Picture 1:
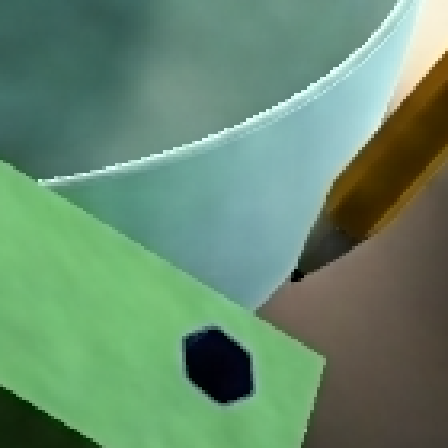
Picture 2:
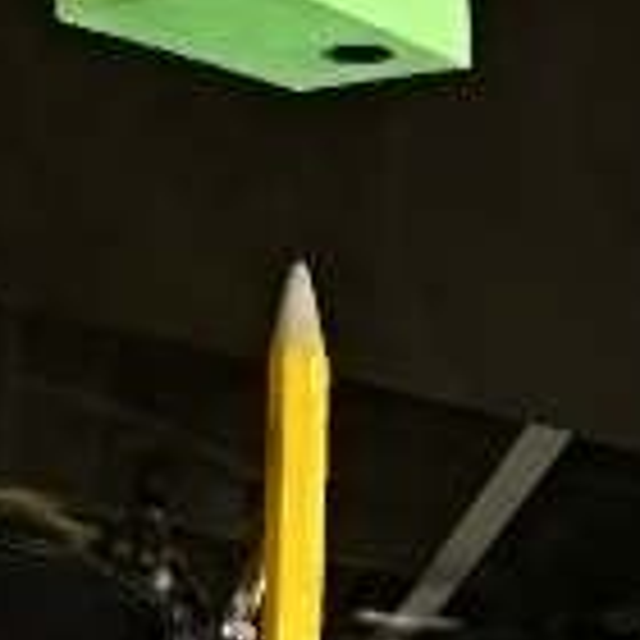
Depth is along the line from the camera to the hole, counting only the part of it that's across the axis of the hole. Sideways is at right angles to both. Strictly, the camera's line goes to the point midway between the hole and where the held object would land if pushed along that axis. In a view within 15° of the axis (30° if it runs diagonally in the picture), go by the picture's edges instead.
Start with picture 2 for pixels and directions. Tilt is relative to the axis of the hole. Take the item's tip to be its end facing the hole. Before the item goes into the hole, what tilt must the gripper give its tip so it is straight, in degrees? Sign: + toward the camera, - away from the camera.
+5°

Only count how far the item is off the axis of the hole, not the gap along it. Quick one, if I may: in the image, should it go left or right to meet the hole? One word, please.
right

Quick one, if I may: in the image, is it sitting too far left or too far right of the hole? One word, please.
left

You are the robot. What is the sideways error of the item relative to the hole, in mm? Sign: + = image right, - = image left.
-8.0 mm
